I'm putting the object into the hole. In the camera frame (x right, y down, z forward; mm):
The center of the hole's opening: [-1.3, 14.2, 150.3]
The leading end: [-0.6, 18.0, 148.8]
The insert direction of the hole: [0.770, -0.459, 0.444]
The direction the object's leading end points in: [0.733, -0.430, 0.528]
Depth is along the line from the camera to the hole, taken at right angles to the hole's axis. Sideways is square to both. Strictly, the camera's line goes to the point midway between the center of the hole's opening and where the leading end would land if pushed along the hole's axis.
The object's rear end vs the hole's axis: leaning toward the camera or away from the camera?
Toward

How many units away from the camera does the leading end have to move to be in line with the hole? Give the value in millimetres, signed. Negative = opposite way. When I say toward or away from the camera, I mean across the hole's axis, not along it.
0

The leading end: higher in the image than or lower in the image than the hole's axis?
Lower
